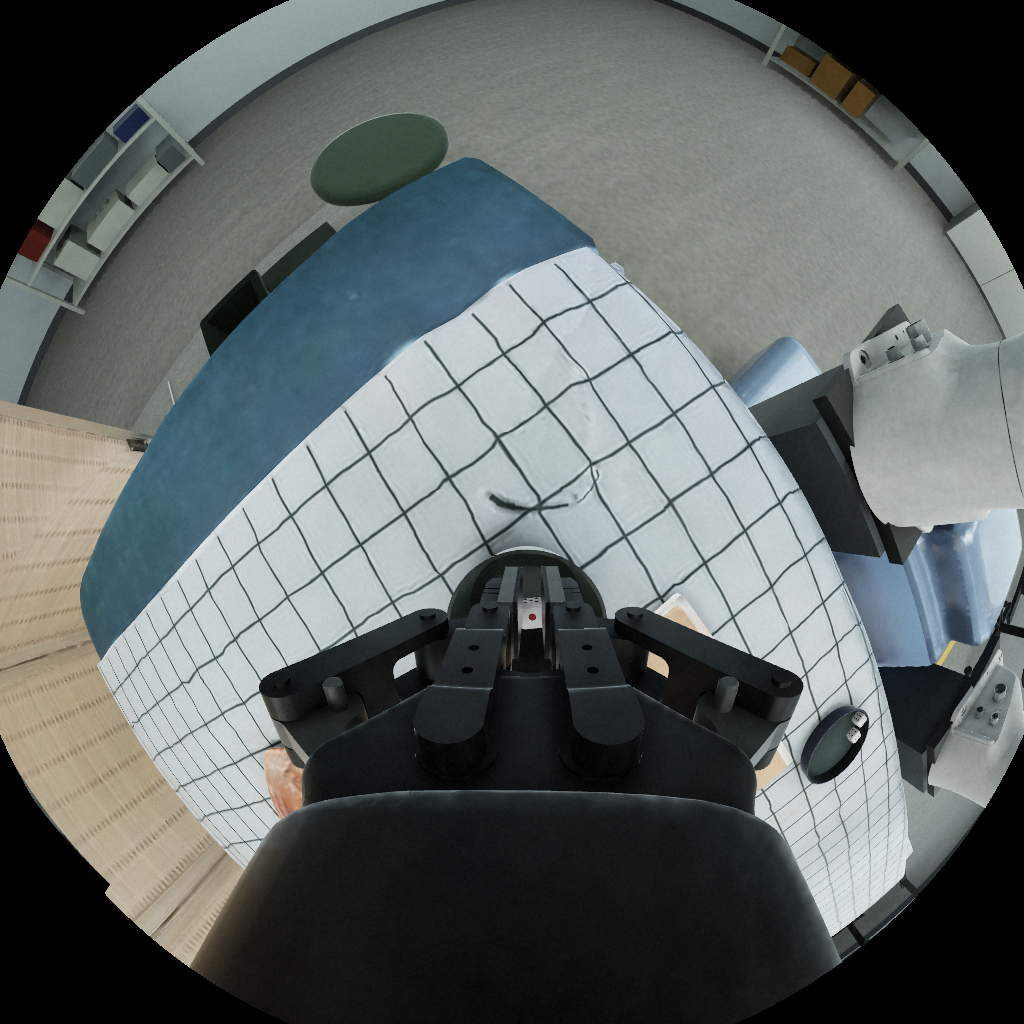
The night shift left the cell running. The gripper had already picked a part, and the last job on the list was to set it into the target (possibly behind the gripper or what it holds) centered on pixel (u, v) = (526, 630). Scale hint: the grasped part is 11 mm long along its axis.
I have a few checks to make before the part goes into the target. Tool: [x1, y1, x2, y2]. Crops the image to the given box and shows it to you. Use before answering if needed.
[320, 440, 660, 780]
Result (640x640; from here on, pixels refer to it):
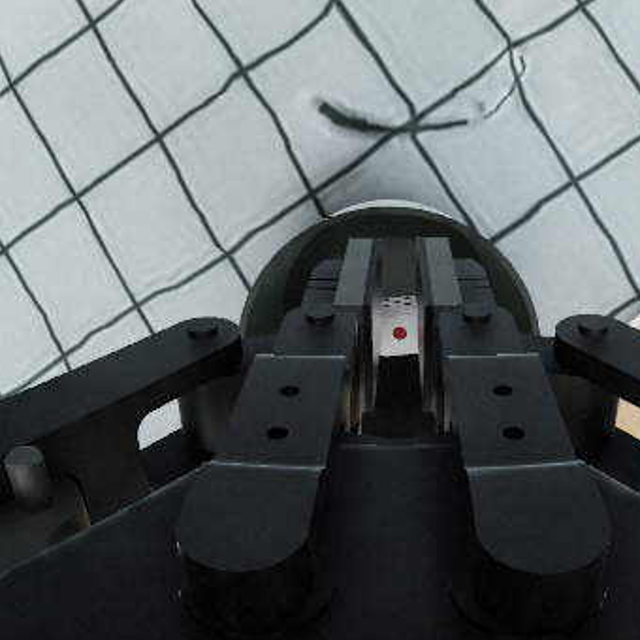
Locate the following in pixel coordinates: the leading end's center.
(400,318)
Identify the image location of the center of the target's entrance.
(388,358)
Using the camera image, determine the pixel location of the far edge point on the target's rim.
(391,487)
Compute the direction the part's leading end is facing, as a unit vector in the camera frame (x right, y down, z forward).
[0.06, -0.05, 1.00]
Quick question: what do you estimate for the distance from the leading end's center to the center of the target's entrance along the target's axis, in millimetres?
6.4 mm
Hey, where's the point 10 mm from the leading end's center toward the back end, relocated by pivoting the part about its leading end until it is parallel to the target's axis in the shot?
(400,329)
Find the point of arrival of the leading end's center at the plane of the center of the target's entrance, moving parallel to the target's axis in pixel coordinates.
(399,311)
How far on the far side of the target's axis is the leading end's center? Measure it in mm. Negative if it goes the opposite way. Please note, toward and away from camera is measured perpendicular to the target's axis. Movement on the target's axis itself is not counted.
-11.9
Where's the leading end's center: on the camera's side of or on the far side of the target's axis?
Camera's side
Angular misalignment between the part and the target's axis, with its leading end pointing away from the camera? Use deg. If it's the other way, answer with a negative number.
-3
